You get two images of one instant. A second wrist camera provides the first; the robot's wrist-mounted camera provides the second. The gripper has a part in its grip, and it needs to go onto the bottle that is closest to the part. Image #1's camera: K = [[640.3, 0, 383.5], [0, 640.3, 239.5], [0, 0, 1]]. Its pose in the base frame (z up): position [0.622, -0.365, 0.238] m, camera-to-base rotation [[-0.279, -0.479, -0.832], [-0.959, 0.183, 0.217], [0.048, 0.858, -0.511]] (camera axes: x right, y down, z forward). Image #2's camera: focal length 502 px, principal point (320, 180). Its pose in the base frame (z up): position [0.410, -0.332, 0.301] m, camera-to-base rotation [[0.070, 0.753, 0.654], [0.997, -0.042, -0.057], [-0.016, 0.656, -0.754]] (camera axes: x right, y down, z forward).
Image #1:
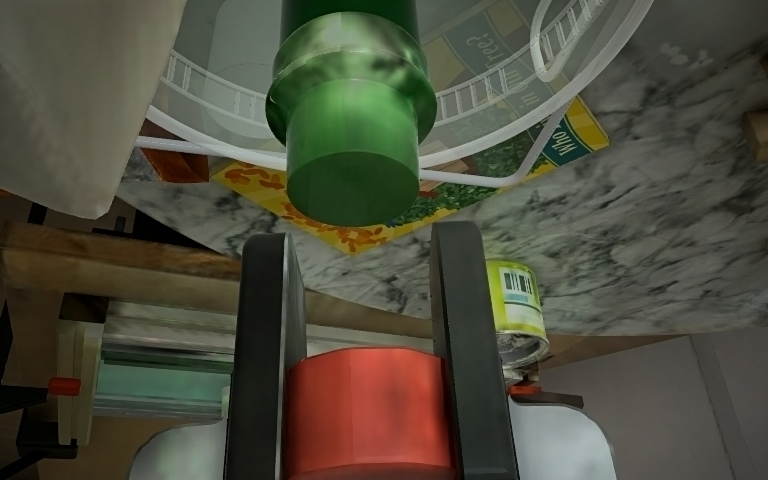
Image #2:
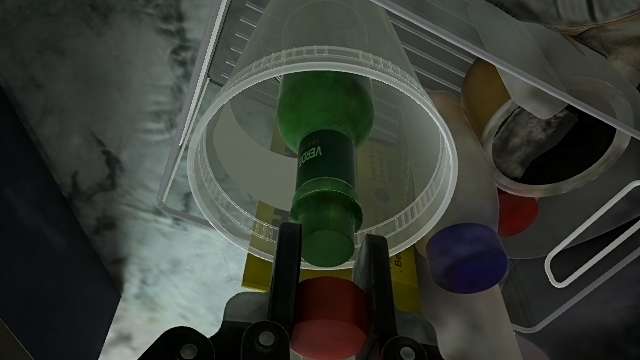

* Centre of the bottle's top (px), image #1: (353, 193)
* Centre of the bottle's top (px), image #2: (326, 249)
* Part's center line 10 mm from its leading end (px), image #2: (326, 327)
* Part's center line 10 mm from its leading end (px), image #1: (371, 448)
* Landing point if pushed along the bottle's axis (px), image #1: (363, 218)
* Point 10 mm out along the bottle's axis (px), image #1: (355, 249)
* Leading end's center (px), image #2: (326, 298)
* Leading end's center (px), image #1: (369, 375)

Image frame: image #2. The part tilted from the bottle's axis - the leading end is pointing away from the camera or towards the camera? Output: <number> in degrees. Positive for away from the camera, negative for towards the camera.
0
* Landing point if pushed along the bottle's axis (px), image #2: (327, 235)

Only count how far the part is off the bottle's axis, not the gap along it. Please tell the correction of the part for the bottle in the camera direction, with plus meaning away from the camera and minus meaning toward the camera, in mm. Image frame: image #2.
+7 mm

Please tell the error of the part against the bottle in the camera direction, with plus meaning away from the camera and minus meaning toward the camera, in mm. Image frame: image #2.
-7 mm
